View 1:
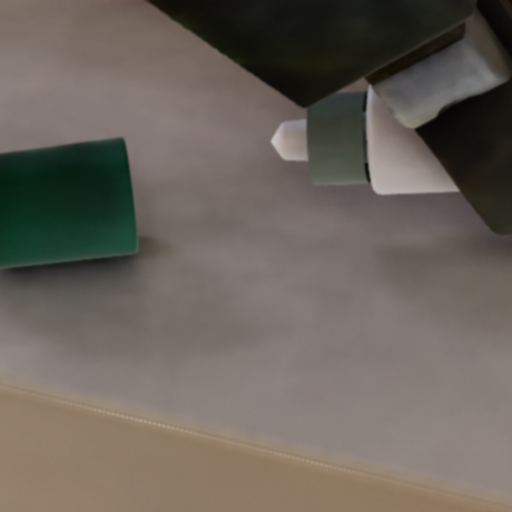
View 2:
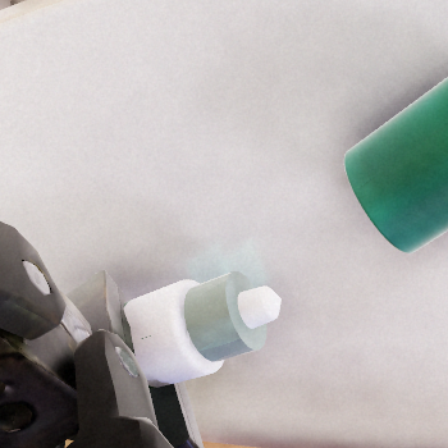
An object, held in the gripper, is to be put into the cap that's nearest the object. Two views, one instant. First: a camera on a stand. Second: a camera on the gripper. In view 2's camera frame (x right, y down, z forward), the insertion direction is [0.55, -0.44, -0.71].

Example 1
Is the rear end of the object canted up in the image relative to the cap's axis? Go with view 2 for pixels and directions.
yes

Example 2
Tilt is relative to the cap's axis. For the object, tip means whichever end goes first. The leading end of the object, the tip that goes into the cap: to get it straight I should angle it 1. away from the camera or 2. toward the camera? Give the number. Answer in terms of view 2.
2

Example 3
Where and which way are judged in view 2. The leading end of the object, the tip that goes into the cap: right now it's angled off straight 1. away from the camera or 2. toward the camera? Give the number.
1

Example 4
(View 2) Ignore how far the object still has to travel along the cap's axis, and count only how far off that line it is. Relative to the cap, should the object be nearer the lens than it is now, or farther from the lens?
Farther

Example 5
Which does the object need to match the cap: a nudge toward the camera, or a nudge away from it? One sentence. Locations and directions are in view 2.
It needs a nudge away from the camera.
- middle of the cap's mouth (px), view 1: (130, 195)
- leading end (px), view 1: (270, 141)
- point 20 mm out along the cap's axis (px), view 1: (256, 179)
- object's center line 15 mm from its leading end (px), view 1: (366, 137)
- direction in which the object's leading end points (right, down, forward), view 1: [-0.97, 0.03, 0.24]
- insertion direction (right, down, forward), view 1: [-0.99, 0.12, -0.01]
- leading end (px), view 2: (281, 298)
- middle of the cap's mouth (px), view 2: (380, 201)
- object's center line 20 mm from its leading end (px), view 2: (185, 330)
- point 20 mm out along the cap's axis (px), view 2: (287, 263)
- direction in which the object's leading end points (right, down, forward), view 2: [0.74, -0.29, -0.60]
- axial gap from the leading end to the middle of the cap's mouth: 23 mm
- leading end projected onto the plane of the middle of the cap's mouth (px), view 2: (390, 231)
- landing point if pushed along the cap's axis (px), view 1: (126, 158)

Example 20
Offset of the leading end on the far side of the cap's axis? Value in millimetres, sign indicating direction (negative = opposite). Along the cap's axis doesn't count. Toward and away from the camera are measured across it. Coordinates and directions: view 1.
0

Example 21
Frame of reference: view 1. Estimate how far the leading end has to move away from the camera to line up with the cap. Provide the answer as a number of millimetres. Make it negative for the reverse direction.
0
